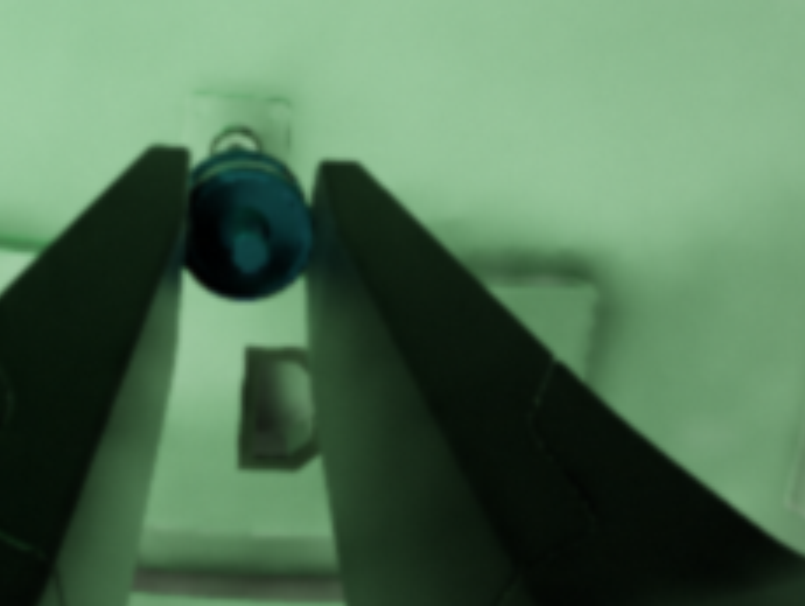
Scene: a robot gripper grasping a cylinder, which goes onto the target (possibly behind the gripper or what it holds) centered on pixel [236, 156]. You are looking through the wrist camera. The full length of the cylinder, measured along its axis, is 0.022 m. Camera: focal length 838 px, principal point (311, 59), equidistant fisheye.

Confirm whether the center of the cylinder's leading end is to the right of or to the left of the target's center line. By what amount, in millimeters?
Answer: 0.5 mm right
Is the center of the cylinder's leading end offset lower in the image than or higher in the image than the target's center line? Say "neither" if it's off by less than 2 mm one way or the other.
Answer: lower
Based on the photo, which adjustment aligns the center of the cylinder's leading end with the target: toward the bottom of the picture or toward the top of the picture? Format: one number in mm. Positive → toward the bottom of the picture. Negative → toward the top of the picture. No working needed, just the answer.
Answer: -3.2
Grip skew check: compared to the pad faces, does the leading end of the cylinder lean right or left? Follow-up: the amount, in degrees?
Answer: 1° right
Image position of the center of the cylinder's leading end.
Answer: (241, 210)
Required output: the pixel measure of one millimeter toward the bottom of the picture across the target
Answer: 6.5
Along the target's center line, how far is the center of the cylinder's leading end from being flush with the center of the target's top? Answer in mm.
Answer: Can't tell exactly when looking along the axis: roughly 25 to 39 mm. A side view would help.
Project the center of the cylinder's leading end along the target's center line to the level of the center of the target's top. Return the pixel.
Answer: (239, 176)
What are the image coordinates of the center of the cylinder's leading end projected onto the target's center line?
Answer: (236, 183)
